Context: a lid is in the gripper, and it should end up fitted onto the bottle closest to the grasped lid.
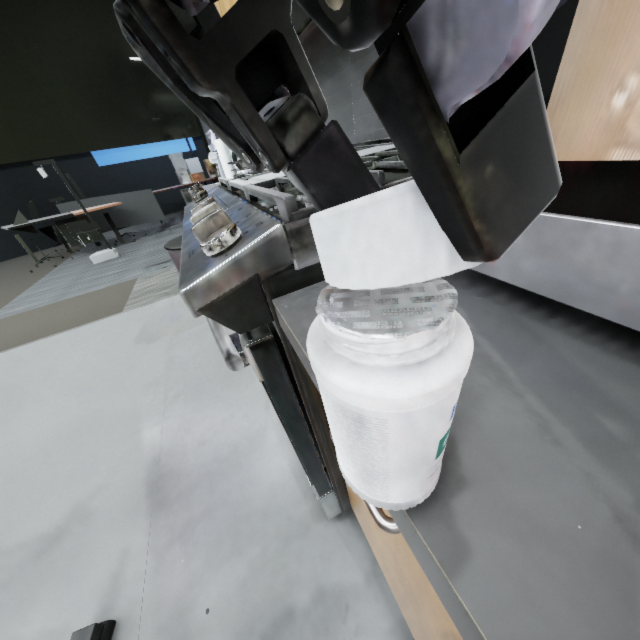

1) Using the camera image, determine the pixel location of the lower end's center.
[407, 255]
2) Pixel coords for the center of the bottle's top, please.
[381, 293]
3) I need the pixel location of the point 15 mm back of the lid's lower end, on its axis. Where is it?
[398, 203]
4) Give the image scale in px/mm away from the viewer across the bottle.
1.7
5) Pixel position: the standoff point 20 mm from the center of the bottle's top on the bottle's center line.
[380, 225]
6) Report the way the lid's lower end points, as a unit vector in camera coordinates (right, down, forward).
[0.29, 0.87, 0.39]
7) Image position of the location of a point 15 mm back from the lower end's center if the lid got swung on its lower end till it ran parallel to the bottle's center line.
[409, 202]
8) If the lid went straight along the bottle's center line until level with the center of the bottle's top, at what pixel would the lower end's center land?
[406, 279]
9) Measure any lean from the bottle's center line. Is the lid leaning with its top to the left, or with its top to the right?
Top to the left
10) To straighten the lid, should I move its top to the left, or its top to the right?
Top to the right
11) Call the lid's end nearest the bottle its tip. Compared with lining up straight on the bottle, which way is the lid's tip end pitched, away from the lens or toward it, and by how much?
Toward the lens, 10°
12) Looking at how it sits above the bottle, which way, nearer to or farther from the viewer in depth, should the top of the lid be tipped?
Toward the viewer
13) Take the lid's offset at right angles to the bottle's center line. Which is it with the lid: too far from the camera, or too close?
Too far from the camera, 8.4 mm.
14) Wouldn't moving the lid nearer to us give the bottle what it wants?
Yes
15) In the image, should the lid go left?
Yes
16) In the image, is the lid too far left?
No
